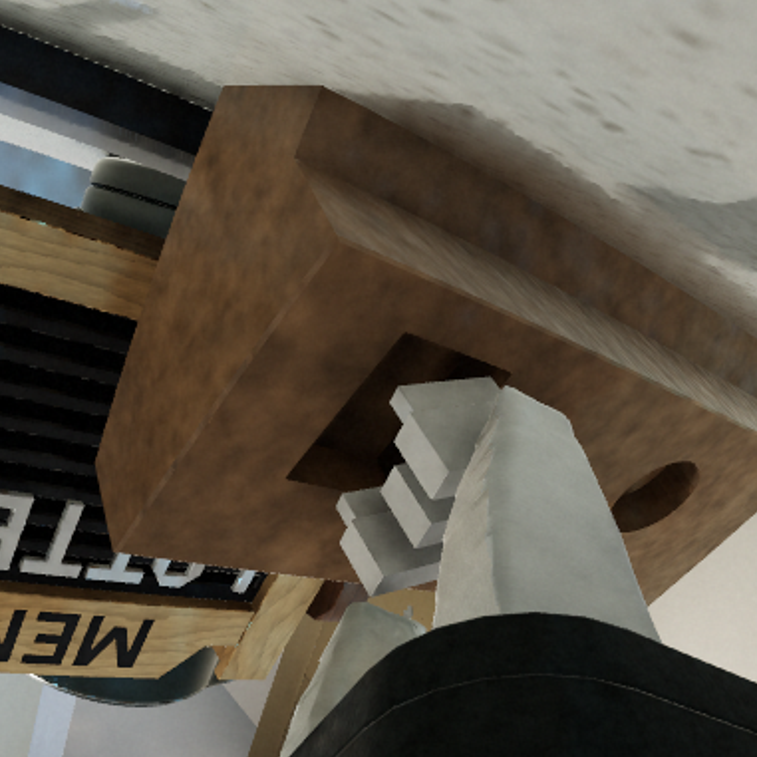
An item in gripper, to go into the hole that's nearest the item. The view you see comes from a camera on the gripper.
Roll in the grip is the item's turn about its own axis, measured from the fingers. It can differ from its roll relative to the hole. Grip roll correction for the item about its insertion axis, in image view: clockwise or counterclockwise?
clockwise
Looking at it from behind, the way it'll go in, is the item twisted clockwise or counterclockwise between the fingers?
counterclockwise
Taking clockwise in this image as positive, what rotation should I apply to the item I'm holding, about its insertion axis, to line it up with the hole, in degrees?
+17°
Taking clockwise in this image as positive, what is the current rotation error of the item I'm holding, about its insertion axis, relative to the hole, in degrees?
-17°
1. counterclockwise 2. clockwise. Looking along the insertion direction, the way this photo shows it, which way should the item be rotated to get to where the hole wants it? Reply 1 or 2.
2
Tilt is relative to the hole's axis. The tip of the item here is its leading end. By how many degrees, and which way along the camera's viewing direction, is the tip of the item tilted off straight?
7° toward the camera
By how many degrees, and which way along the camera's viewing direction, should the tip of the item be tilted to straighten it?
7° away from the camera
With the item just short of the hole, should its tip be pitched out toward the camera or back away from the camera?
Back away from the camera
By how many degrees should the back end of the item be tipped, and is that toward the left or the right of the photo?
5°, toward the left.
